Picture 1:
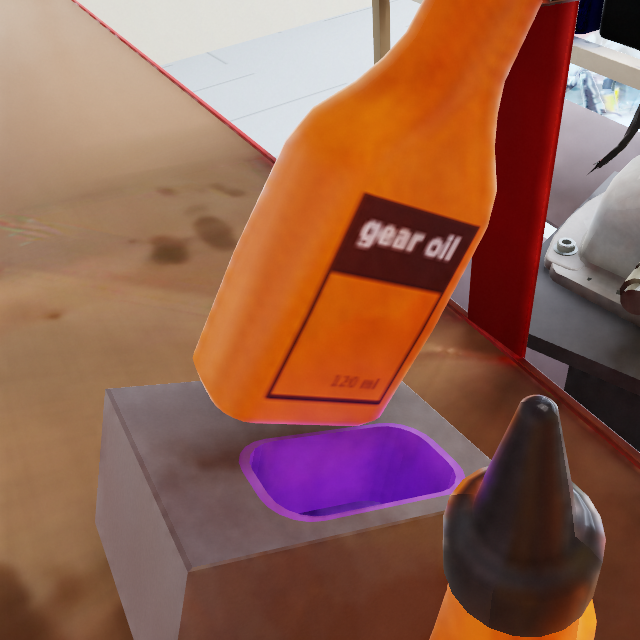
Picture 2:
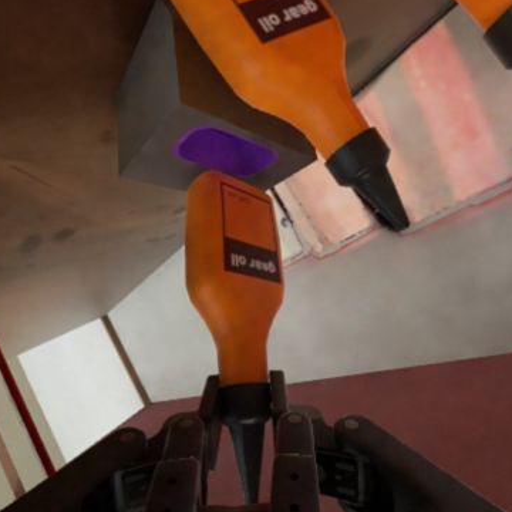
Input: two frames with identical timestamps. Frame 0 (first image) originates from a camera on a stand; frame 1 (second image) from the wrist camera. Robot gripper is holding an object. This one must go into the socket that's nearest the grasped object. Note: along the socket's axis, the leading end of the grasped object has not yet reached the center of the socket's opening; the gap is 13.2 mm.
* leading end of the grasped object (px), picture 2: (231, 193)

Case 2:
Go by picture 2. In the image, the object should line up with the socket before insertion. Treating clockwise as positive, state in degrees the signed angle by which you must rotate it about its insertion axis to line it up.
+1.5°

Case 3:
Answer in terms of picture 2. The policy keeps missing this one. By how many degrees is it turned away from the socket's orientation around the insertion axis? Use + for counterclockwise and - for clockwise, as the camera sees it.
1.5°
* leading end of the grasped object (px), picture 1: (286, 394)
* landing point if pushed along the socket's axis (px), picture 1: (278, 433)
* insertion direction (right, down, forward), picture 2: [-0.14, -0.95, 0.28]
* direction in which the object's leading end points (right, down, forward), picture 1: [-0.41, 0.82, 0.39]

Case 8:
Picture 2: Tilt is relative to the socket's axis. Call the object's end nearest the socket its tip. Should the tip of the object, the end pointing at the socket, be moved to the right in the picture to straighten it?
No
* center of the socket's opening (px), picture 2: (228, 155)
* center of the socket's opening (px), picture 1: (355, 466)
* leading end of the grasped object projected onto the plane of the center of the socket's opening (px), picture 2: (229, 175)
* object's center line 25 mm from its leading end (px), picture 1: (322, 321)

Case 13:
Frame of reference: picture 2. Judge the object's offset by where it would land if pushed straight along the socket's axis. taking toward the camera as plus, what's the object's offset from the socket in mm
-24 mm

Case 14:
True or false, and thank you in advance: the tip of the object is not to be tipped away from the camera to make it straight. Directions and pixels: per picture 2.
True

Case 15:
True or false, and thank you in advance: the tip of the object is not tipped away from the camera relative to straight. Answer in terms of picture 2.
False
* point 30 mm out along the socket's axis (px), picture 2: (235, 201)
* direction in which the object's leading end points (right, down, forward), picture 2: [-0.09, -0.86, 0.50]
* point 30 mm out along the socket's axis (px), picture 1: (379, 371)
